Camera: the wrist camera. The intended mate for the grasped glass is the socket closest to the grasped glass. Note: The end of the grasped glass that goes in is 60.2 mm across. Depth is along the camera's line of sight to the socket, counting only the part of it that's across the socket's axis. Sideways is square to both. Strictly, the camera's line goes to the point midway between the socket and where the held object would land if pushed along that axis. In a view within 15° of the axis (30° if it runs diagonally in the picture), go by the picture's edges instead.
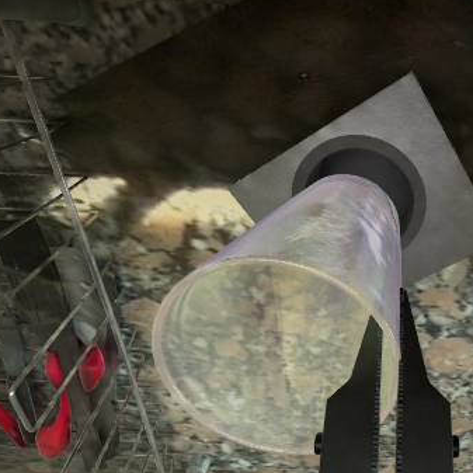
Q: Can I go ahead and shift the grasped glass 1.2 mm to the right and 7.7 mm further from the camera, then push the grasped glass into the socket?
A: No. That move goes the wrong way. Shift the grasped glass 1.2 mm to the right and 7.7 mm nearer to the camera. Then slide it straight in.
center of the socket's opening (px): [359, 203]
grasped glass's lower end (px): [348, 223]
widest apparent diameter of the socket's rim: 112 px
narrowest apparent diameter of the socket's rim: 102 px
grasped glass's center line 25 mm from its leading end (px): [338, 242]
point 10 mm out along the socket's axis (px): [356, 209]
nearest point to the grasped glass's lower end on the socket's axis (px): [355, 212]
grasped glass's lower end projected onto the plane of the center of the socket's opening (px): [352, 214]
